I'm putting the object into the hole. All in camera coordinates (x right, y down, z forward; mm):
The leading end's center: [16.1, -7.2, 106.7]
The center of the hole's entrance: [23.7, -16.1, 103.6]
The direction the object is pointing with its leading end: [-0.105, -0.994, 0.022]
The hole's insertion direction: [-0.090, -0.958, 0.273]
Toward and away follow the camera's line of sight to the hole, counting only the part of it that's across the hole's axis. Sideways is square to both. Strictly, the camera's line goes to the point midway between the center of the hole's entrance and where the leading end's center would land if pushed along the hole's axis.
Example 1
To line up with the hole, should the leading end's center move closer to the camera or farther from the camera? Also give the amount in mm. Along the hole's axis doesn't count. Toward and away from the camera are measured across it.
3 mm closer

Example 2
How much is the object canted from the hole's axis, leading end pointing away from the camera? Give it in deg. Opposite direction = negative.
-14

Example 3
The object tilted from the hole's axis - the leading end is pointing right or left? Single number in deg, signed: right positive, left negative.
+2

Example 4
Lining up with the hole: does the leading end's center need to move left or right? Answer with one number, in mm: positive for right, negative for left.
+9
